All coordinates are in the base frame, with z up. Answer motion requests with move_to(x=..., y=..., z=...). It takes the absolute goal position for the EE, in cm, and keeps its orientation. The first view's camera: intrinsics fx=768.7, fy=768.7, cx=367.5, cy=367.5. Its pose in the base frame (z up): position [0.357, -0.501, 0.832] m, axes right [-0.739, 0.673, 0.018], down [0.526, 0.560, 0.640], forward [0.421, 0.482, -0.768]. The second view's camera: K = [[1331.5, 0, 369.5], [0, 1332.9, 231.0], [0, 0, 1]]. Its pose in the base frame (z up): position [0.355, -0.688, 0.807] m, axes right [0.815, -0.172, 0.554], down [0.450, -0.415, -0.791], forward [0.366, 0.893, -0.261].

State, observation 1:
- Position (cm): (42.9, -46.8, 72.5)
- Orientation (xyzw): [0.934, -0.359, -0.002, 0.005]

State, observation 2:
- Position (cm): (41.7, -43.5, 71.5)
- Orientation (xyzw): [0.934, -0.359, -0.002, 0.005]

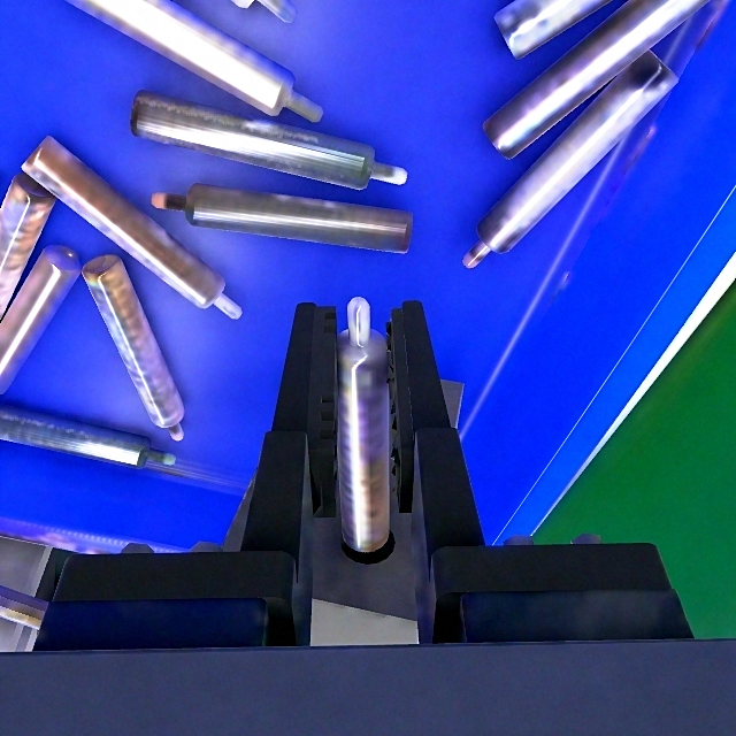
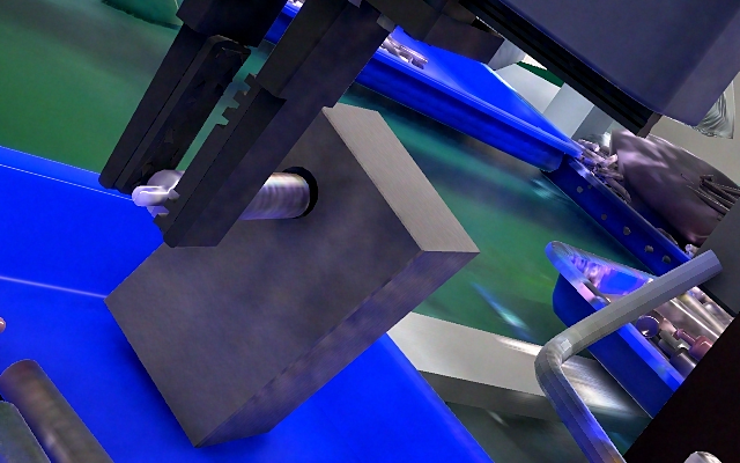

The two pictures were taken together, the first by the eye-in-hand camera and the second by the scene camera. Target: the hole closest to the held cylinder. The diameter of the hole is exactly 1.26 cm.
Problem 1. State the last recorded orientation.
[0.934, -0.359, -0.002, 0.005]

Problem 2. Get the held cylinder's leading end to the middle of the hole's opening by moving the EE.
move_to(x=41.8, y=-43.4, z=71.6)

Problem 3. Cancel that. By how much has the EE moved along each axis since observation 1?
(-1.2, 3.3, -1.0)
